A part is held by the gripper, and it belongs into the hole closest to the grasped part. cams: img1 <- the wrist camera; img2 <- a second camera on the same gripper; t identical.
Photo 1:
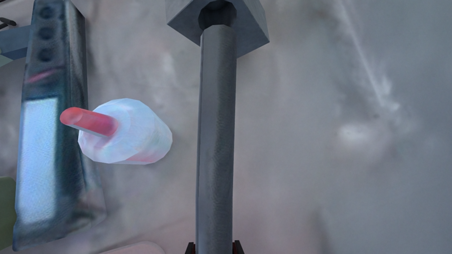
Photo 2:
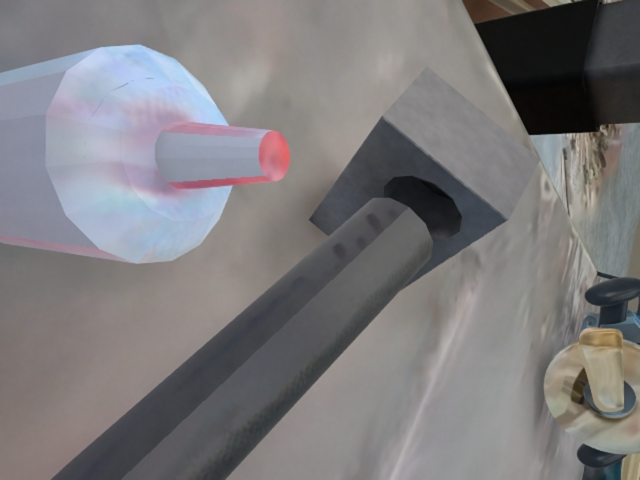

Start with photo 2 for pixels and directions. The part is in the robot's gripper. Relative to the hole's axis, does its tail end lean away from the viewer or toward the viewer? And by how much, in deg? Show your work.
If it were straight, the part would be seen about 52° from end-on
It's seen about 49° from end-on
Its tail end leans 52 - 49 = 3° toward the viewer, so its leading end points away from the viewer
Answer: 3° toward
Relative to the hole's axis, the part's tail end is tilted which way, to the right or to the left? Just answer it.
Left
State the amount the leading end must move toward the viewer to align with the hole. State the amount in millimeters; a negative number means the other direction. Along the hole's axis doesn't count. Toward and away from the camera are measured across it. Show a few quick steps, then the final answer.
Photo 2: leading end at (397,230), hole at (421,208)
Photo 1: leading end at (219,38), hole at (217,19)
Let g be the gap along the axis, d the offset away from photo 2's camera, and s the offset to the right in photo 2
s ≈ -3.2 mm
In photo 2 it looks 14.5 mm out along the axis: 0.75 g + 0.66 d + 0.01 s = 14.5
In photo 1 it looks -0.5 mm across the axis (right is positive): 0.66 d + 0.75 s = -0.5
Solving: g = 16.8 mm, d = 2.9 mm
Answer: 2.9
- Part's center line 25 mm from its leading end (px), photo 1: (218,62)
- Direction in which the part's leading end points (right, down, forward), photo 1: [0.02, -1.00, 0.07]
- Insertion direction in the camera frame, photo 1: [-0.11, -0.99, 0.12]
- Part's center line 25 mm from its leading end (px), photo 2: (365,262)
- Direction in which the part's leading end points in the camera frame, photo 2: [0.63, -0.55, 0.55]
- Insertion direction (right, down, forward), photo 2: [0.54, -0.66, 0.52]
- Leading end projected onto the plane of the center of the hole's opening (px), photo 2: (413,208)
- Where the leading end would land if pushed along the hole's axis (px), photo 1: (217,23)
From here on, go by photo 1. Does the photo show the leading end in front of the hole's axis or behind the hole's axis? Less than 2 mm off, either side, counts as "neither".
Behind
